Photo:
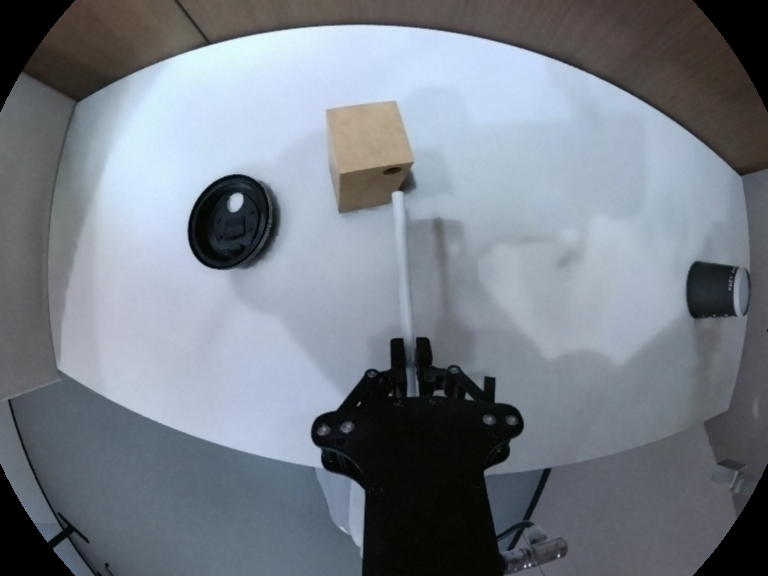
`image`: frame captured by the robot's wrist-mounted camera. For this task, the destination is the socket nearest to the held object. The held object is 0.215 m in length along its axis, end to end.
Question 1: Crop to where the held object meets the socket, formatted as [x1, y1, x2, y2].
[320, 140, 420, 240]
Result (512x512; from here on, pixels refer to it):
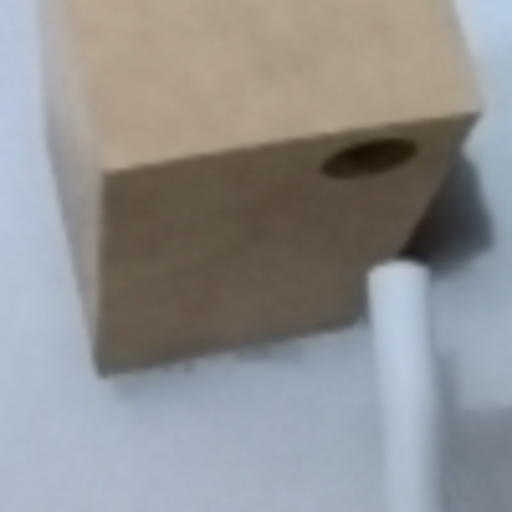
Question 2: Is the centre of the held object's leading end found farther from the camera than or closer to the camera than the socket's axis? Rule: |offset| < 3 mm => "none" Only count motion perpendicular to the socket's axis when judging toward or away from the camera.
Farther
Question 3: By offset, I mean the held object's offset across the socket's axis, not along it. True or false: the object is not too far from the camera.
False
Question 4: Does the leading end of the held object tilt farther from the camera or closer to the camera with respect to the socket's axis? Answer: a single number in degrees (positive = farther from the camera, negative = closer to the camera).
5
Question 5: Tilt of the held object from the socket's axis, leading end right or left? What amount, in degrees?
Right, 10°
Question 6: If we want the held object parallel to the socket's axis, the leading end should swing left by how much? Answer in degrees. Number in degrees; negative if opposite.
10
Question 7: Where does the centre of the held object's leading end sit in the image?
[398, 273]
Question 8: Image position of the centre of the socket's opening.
[369, 159]
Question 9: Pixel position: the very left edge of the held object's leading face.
[368, 276]
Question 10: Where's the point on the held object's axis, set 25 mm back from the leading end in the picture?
[412, 468]
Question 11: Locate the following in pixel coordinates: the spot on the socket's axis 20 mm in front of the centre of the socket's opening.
[410, 310]
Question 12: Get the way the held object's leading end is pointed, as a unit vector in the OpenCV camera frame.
[-0.06, -1.00, 0.04]
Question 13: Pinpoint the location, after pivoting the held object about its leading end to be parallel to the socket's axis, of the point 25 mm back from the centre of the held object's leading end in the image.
[448, 465]
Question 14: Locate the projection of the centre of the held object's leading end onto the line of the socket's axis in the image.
[396, 259]
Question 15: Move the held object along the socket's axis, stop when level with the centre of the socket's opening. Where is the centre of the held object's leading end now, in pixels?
[372, 176]
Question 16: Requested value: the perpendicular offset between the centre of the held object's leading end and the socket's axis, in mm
6 mm
